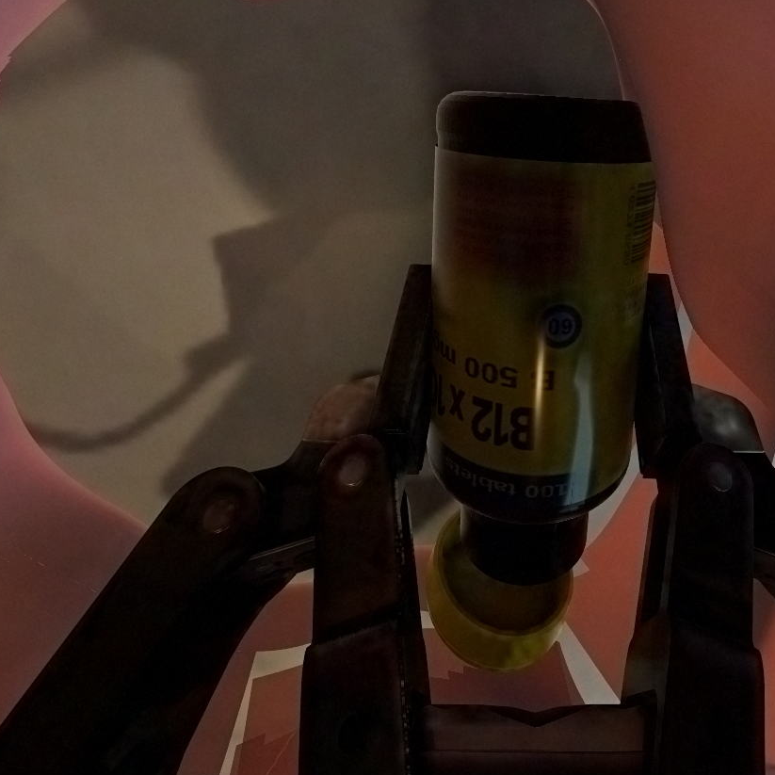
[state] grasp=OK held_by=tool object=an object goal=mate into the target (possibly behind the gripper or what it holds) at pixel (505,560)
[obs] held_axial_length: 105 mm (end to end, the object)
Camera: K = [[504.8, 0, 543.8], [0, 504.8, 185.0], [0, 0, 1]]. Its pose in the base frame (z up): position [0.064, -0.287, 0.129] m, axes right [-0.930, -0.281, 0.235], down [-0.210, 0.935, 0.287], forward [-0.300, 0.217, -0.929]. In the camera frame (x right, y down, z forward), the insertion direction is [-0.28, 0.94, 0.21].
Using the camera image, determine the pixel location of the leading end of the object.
[523, 526]
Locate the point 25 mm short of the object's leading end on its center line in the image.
[529, 434]
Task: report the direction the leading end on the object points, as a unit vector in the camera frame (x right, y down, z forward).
[-0.06, 0.99, 0.15]
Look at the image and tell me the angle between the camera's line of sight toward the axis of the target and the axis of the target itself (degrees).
42
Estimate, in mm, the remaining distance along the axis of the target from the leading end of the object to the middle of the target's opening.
22.9 mm
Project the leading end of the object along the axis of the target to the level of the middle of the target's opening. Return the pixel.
[499, 597]
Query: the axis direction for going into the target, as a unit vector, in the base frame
[0.00, 1.00, 0.01]
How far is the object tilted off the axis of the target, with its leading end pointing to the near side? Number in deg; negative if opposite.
+1
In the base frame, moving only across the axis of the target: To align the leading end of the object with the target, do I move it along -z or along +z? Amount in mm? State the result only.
9.6 mm -z
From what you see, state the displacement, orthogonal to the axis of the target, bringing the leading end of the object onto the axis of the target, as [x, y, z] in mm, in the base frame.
[-3.1, 0.0, -9.6]
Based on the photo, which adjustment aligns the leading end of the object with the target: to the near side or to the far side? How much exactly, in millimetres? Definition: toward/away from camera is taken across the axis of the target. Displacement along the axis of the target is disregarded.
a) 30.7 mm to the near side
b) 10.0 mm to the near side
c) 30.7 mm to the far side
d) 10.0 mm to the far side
d
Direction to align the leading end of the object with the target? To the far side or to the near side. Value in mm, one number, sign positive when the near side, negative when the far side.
-10.0
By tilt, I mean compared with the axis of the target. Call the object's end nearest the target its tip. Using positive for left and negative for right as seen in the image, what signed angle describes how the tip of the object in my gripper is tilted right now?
-13°
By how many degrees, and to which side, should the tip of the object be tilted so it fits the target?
13° to the left
